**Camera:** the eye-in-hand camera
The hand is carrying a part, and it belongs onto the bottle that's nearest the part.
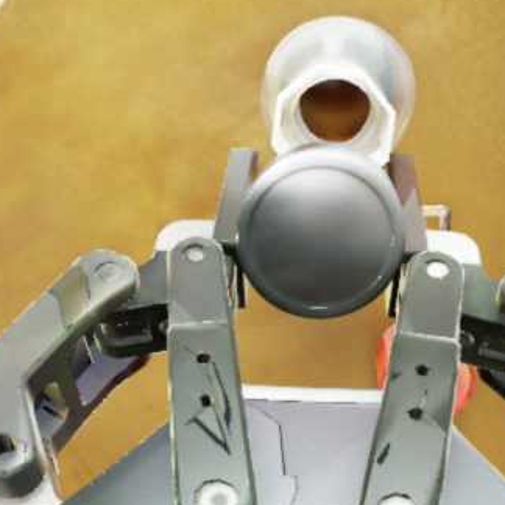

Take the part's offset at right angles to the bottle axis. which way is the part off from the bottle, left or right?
left
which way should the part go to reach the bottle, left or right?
right
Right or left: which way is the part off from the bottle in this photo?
It's off to the left.
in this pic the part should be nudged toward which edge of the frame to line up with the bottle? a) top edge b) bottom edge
a
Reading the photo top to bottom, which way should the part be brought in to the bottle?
Toward the top
